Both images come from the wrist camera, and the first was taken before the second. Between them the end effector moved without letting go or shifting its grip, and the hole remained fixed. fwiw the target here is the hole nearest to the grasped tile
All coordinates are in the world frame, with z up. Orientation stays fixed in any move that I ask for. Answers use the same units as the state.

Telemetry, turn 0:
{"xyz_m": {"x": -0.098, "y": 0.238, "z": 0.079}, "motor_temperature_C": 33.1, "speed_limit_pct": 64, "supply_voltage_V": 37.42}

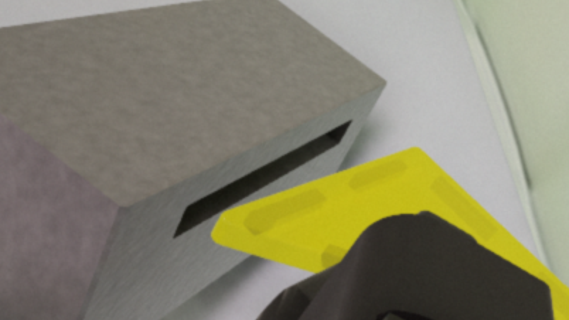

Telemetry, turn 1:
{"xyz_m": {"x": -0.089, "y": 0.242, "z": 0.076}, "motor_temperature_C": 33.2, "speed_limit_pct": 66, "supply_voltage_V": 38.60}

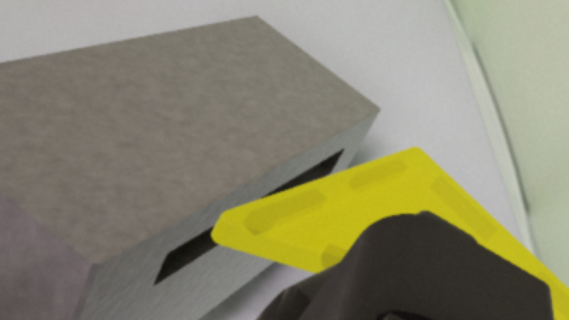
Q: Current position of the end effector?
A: {"x": -0.089, "y": 0.242, "z": 0.076}

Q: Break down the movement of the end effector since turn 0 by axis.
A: {"x": 0.009, "y": 0.004, "z": -0.003}

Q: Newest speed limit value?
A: 66%
